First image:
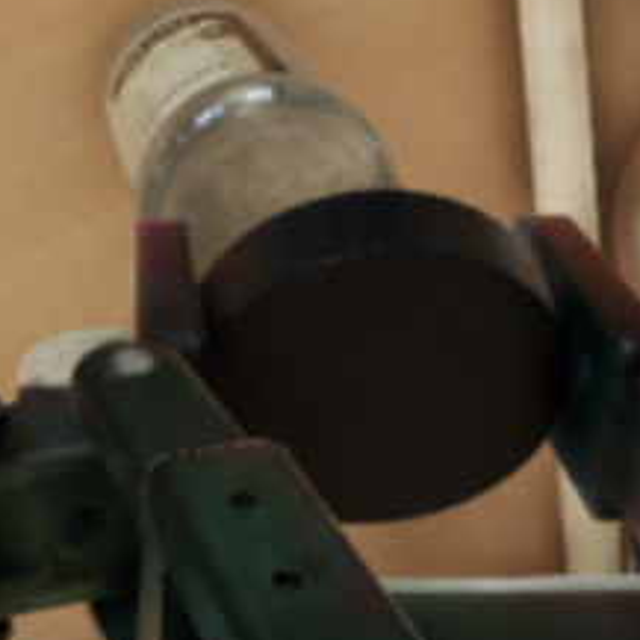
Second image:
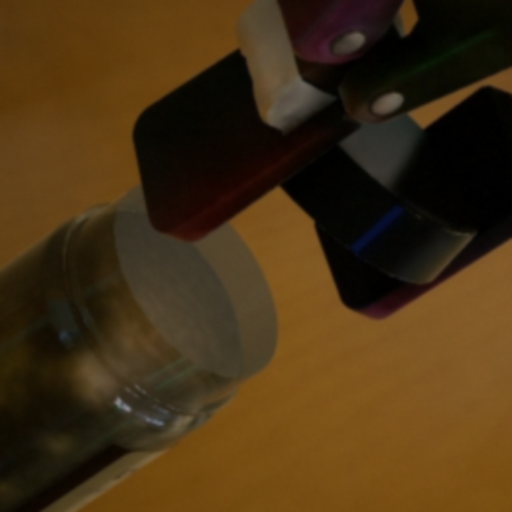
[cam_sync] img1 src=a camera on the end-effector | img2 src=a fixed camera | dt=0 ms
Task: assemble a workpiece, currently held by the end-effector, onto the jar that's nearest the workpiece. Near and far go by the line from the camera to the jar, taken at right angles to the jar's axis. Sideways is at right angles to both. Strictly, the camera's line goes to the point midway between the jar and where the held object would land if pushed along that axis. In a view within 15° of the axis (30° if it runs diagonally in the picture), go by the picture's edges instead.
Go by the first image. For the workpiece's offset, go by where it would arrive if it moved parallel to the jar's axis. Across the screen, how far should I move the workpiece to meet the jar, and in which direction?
2 mm to the left
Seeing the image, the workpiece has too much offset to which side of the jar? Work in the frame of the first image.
The right
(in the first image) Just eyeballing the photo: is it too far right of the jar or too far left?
It's too far right.
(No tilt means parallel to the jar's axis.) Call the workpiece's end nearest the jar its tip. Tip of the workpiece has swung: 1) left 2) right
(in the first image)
2
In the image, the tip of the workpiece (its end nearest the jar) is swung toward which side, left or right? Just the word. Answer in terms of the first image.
right
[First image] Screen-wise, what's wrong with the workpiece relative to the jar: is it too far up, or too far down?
It's too far up on the screen.
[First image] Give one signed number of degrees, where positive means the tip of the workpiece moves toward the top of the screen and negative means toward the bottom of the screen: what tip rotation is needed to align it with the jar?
-17
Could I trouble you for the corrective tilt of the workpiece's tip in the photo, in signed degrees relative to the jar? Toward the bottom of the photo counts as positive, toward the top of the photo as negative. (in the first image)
+17°
